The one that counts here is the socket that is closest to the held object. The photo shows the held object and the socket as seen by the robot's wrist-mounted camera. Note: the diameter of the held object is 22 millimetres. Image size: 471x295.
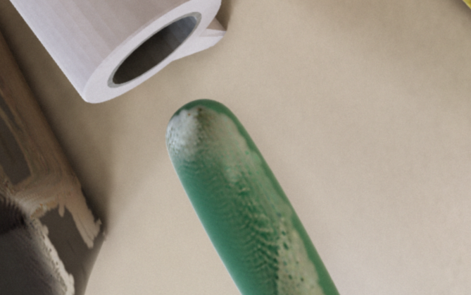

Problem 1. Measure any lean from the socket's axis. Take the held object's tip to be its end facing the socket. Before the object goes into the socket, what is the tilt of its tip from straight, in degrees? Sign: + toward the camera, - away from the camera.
-8°
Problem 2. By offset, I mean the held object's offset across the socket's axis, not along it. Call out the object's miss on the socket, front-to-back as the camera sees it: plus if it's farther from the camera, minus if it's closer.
+15.2 mm
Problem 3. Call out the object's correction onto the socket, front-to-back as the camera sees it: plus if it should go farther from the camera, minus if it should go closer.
-15.2 mm
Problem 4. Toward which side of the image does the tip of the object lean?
Right
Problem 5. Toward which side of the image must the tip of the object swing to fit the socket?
Left
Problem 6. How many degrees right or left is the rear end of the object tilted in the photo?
8° left.
